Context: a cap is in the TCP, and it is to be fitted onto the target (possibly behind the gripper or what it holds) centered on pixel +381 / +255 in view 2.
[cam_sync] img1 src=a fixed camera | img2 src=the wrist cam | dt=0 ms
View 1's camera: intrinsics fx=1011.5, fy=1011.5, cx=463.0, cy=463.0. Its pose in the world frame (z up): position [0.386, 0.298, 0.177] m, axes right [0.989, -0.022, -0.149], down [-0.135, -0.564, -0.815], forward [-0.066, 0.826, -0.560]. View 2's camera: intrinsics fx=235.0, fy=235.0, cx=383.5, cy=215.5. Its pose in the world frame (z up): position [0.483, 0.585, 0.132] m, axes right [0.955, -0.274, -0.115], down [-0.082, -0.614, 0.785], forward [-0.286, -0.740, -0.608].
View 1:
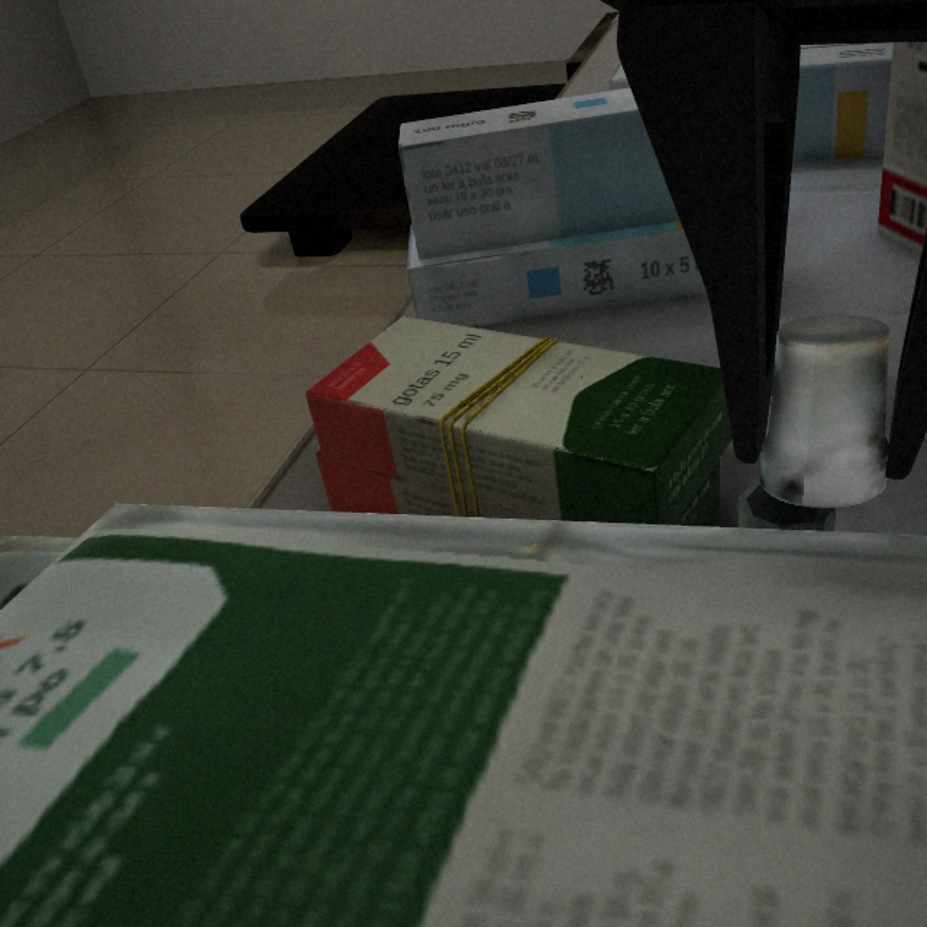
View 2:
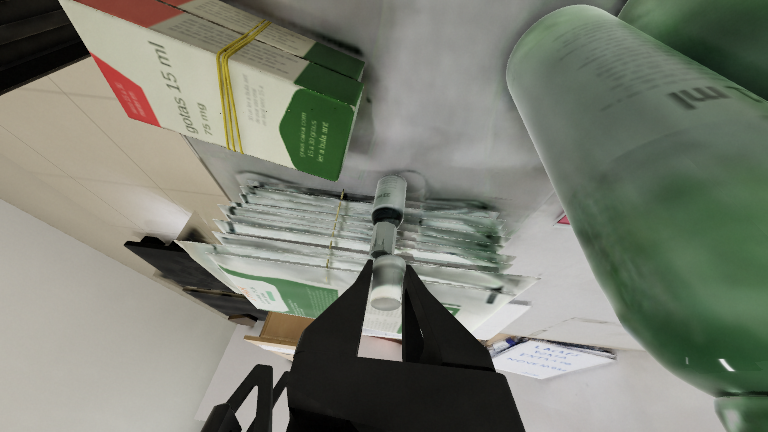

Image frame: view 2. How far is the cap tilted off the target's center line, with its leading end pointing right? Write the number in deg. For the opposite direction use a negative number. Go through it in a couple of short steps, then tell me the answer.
Leading end at (389, 263)
20 mm back along its center line: (386, 290)
If it were straight, that would be at (386, 292)
The difference has a component of 0.3 px right
At about 1.62 px/mm, that's 0.3 / 1.62 = 0.2 mm
Its rear end leans asin(0.2 / 20) = 1° that way, so its leading end points left
Answer: -1
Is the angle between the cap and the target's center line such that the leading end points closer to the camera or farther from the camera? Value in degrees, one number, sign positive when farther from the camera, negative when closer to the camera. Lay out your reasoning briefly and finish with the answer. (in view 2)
Leading end at (389, 263)
20 mm back along its center line: (386, 290)
If it were straight, that would be at (386, 292)
The difference has a component of 2.1 px closer to the camera
At about 0.58 px/mm, that's 2.1 / 0.58 = 3.6 mm
Its rear end leans asin(3.6 / 20) = 10° that way, so its leading end points farther from the camera
Answer: 10
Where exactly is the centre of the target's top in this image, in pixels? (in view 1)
(786, 501)
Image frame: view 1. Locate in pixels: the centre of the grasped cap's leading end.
(822, 483)
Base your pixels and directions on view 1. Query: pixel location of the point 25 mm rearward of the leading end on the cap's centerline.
(831, 353)
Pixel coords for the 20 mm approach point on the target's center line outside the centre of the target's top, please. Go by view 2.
(377, 283)
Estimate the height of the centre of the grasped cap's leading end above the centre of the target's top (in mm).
4.8 mm
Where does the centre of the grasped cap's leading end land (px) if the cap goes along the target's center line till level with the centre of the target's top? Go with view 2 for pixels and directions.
(390, 257)
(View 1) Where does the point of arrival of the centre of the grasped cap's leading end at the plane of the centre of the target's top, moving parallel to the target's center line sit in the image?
(820, 504)
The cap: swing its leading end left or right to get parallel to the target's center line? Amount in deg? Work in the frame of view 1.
right, 1°
